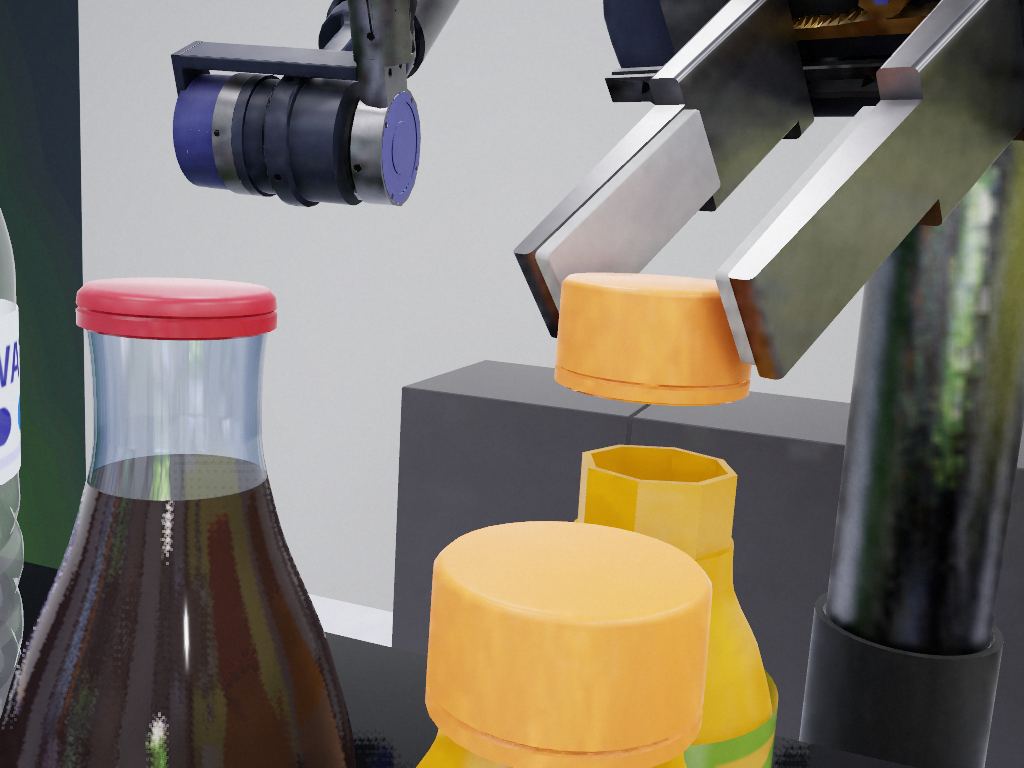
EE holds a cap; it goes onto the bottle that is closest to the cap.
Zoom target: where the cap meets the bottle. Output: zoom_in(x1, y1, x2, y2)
zoom_in(440, 210, 770, 540)
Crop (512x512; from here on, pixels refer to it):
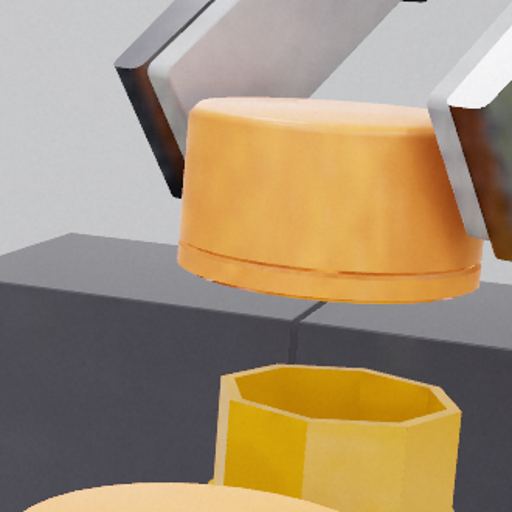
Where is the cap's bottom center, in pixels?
(326, 274)
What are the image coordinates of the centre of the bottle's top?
(337, 393)
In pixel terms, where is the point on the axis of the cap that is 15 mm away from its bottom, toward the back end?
(337, 136)
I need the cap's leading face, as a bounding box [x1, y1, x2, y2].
[177, 247, 478, 306]
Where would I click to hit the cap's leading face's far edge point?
(329, 250)
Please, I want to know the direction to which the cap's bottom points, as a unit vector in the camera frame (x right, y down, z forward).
[-0.06, 0.98, 0.18]
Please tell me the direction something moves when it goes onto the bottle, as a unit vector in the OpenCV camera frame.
[-0.06, 0.98, 0.18]
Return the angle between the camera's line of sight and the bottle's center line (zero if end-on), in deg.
76 degrees
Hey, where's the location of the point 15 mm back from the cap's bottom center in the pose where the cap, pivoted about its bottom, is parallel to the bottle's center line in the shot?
(337, 136)
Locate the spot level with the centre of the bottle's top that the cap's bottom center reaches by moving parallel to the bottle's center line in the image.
(316, 395)
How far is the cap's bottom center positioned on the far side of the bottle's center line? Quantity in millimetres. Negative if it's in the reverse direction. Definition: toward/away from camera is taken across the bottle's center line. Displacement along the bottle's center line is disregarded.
-2.1
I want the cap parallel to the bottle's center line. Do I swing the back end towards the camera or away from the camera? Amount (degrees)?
0 degrees
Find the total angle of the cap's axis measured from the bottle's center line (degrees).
0 degrees
